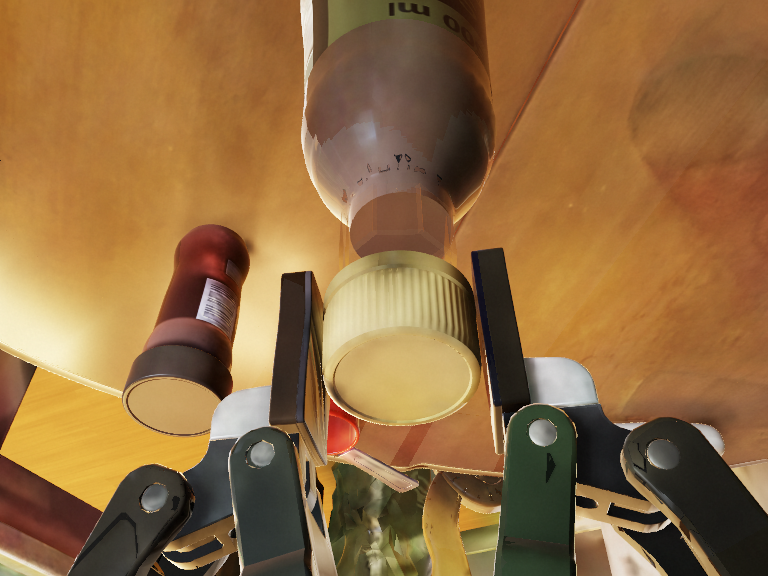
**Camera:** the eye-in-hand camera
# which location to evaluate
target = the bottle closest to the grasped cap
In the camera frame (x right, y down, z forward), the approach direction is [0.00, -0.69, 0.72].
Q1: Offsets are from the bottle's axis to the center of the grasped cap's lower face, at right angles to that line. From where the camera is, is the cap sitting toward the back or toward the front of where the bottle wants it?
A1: back
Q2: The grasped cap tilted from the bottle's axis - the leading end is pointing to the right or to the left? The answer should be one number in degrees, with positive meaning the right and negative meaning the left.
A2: 0
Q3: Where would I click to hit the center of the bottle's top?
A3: (398,274)
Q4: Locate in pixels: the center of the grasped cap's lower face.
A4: (399,307)
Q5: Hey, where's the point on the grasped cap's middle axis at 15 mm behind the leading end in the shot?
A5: (400,360)
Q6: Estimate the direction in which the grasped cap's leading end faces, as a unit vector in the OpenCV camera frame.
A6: [0.00, -0.70, 0.72]
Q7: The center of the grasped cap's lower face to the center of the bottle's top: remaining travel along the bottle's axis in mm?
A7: 7.5 mm
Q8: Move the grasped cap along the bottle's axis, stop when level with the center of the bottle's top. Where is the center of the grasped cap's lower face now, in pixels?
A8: (398,283)
